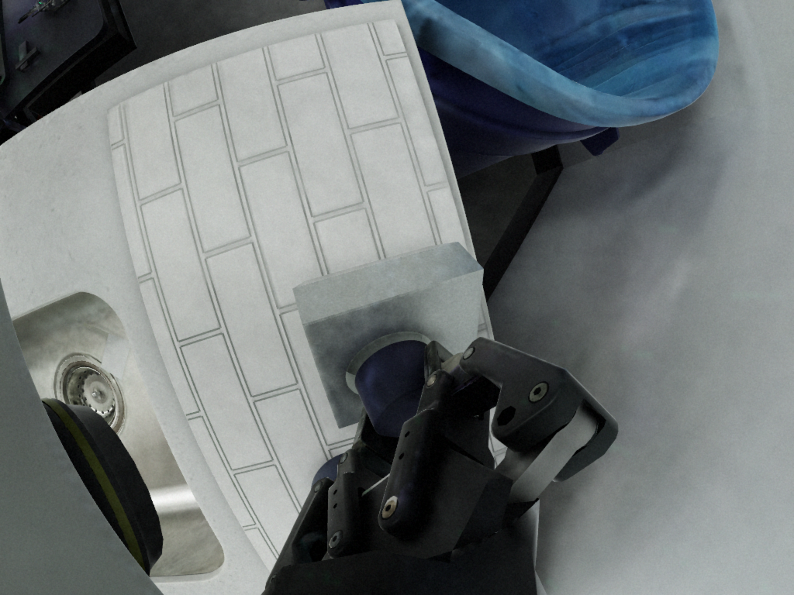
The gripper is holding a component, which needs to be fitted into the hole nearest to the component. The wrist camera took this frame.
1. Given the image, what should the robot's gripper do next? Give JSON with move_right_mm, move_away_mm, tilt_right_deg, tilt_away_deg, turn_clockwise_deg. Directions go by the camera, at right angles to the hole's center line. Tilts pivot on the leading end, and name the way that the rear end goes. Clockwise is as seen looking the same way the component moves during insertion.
{"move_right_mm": -0.6, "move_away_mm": -1.1, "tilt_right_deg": -2, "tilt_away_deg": -3, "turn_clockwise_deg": 0}
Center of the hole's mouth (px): x=391, y=366
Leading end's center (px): x=393, y=369
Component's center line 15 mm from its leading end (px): x=406, y=392
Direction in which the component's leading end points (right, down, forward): [-0.40, -0.62, 0.67]
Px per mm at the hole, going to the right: 2.0
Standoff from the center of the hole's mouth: 1.3 mm
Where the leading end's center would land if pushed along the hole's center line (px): x=392, y=367
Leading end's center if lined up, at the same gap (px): x=392, y=368
